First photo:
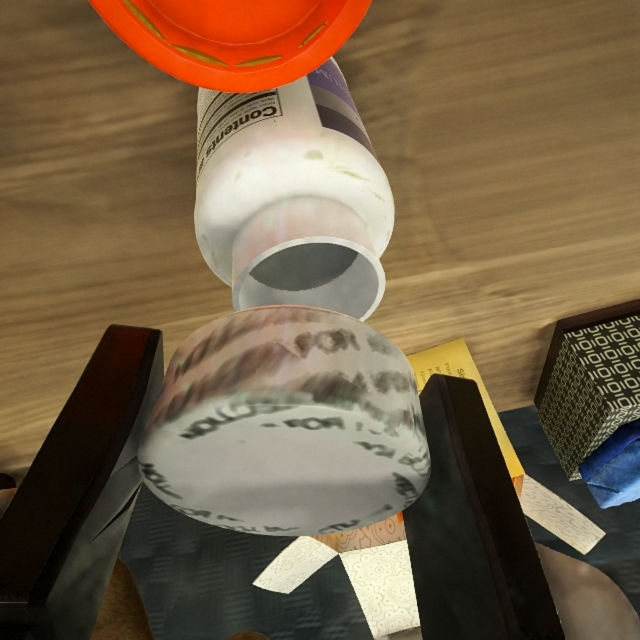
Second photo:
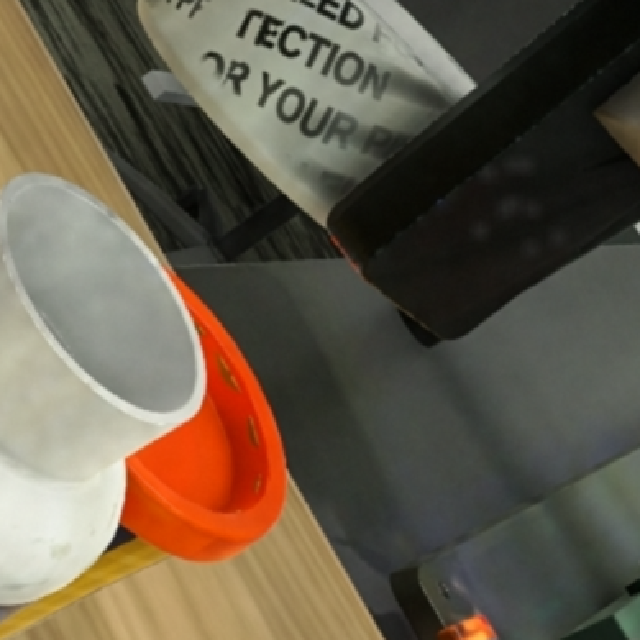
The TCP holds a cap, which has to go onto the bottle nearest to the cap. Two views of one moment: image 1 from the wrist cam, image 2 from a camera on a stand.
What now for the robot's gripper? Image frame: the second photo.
Swing the cap's rear end 7 deg down in the image and 9 deg closer to the camera, pivoting on its leading end. Shift the cap 3.6 mm down in the image and 6.3 mm closer to the camera. Then guide it straight on.
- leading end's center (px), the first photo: (293, 385)
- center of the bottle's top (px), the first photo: (310, 297)
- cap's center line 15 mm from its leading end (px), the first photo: (287, 473)
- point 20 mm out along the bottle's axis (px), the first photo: (326, 381)
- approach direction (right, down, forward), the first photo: [-0.16, -0.76, 0.63]
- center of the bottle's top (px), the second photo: (105, 293)
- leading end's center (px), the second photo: (265, 129)
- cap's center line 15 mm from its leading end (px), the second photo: (375, 24)
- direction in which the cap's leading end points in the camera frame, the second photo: [-0.67, 0.68, 0.31]
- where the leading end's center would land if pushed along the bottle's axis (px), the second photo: (106, 250)
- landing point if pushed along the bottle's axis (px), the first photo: (279, 286)
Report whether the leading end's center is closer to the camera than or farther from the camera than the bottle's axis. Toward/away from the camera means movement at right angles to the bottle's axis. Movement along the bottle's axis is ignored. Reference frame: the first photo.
closer
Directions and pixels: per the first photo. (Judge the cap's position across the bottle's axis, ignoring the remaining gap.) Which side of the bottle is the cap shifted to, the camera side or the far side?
The camera side, 4.7 mm.
